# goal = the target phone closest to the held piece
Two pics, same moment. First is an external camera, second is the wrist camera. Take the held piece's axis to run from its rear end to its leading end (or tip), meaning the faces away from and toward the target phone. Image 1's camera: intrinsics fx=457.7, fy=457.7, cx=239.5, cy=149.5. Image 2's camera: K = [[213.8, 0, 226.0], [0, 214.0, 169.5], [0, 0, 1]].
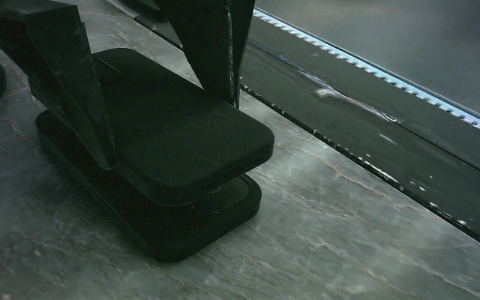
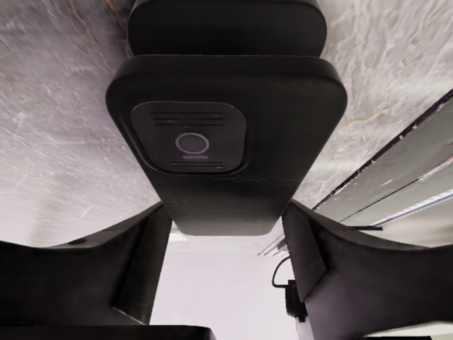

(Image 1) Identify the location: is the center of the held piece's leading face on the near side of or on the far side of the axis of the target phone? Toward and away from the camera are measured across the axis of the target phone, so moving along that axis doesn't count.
Near side

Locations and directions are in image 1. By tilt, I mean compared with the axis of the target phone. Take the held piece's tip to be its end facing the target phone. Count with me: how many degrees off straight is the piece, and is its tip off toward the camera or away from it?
2.9 degrees, toward the camera.

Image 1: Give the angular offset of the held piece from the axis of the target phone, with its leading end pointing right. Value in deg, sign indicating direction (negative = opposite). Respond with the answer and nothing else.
1.7

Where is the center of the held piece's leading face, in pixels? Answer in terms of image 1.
(142, 118)

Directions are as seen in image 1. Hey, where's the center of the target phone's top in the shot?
(141, 149)

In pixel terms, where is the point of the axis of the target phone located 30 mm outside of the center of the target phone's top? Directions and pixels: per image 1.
(139, 108)

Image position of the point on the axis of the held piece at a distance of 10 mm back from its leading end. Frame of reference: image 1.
(141, 103)

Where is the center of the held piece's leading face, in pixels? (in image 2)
(225, 181)

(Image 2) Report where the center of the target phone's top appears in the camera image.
(226, 143)

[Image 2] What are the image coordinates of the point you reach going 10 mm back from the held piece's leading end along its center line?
(225, 196)

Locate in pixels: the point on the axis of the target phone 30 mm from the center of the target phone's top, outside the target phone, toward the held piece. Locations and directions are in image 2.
(225, 187)

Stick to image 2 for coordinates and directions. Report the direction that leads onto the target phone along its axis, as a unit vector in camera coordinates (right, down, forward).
[0.00, -0.87, 0.49]

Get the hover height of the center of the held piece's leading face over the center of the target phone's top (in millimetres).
24.7 mm

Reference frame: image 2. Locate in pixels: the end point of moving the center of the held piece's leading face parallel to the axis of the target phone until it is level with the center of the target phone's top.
(226, 146)

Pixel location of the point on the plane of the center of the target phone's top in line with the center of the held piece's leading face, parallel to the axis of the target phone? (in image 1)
(144, 152)
